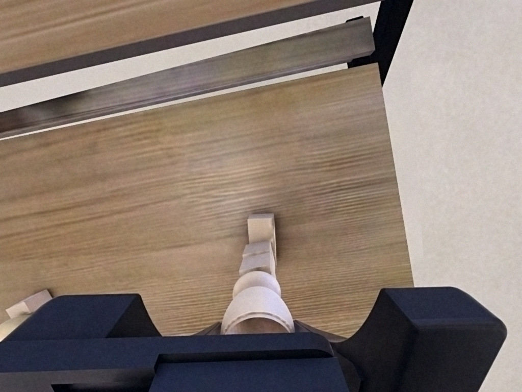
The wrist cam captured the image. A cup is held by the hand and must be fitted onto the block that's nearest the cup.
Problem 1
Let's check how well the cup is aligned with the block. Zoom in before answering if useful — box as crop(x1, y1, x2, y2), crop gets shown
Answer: crop(200, 250, 310, 360)
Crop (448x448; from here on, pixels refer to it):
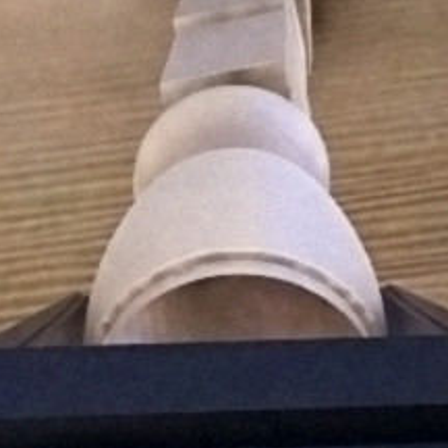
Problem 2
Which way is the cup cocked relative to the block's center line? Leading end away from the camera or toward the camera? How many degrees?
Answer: 2° away
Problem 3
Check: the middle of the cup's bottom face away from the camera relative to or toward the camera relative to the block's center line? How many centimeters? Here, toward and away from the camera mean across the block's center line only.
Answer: 0.26 cm away
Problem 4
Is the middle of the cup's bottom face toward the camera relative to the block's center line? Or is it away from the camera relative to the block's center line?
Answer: away
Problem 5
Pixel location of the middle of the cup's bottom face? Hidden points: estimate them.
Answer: (232, 176)
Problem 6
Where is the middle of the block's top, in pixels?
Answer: (235, 135)
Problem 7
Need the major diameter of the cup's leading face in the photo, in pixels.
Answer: 195
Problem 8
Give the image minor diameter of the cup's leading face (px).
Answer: 181
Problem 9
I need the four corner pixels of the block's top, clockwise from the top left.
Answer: (155, 86), (284, 60), (313, 184), (187, 207)
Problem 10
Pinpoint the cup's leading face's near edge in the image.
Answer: (243, 83)
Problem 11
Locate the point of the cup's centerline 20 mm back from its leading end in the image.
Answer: (233, 236)
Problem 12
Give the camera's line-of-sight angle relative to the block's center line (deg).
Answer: 30
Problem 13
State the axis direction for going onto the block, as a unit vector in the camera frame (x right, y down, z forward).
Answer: [0.05, -0.14, 0.99]
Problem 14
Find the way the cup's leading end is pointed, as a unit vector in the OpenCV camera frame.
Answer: [-0.03, -0.12, 0.99]
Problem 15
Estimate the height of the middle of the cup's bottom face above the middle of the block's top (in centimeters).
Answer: 1.15
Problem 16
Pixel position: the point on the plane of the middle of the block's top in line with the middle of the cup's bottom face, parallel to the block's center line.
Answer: (235, 146)
